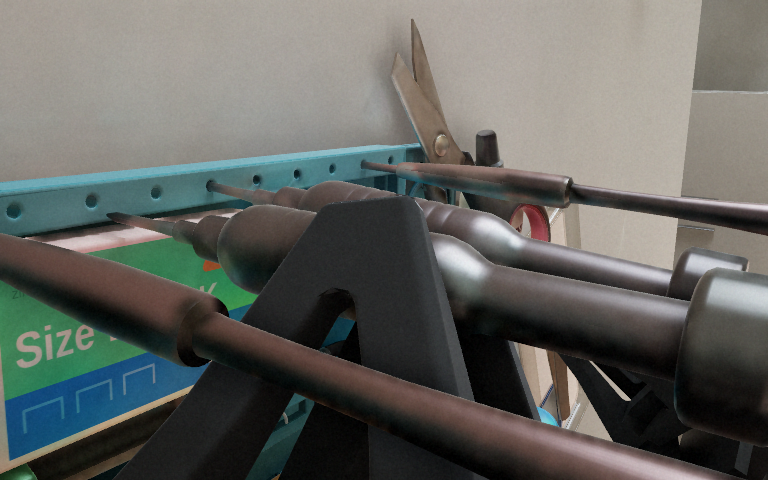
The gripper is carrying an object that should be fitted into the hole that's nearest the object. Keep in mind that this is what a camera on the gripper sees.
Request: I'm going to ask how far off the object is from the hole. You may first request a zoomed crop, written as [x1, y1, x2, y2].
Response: [30, 120, 220, 310]
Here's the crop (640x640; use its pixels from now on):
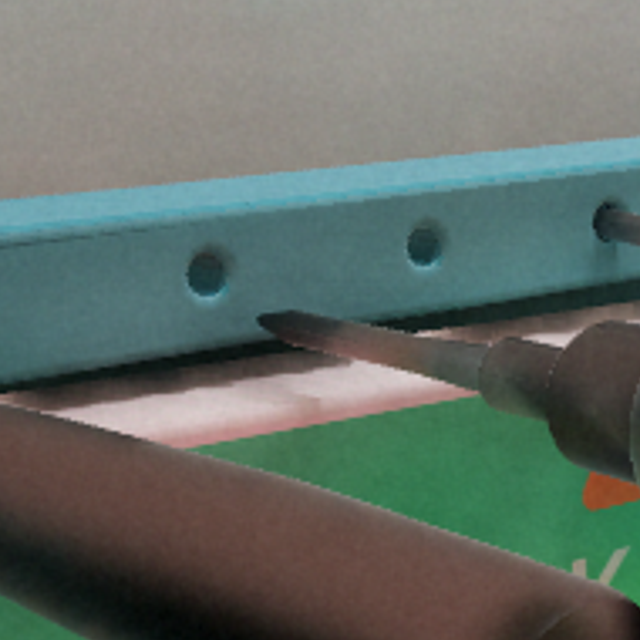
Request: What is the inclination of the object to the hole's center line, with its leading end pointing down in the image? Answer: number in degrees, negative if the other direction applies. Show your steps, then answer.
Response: Leading end at x=261, y=320
20 mm back along its center line: x=497, y=371
If it were straight, that would be at x=499, y=363
The difference has a component of 8.7 px down in the image
At about 19.04 px/mm, that's 8.7 / 19.04 = 0.5 mm
Its back end leans asin(0.5 / 20) = 1° that way, so its leading end points up in the image
Final answer: -1
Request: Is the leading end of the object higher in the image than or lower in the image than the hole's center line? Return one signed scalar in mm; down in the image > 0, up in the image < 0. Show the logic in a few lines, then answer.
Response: Leading end at x=261, y=320, hole at x=210, y=275
Gap along the axis ≈ 1.3 mm
Pushed straight in, it lands at x=247, y=317
Its miss has a component of 35.1 px down in the image
Scale that way ≈ 17.59 px/mm
Offset = 35.1 / 17.59 = 2.0 mm
Final answer: 2.0
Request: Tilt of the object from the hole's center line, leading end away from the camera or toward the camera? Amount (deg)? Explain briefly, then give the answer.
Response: If it were straight, the object would be seen about 36° from end-on
It's seen about 36° from end-on
Its back end leans 36 - 36 = 0°
Final answer: 0°
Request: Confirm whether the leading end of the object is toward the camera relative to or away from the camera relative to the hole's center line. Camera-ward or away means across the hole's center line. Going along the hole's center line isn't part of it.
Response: away
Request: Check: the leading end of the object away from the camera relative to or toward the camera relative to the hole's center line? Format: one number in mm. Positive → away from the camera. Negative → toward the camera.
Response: 2.9
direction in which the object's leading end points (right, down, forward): [-0.83, -0.16, 0.53]
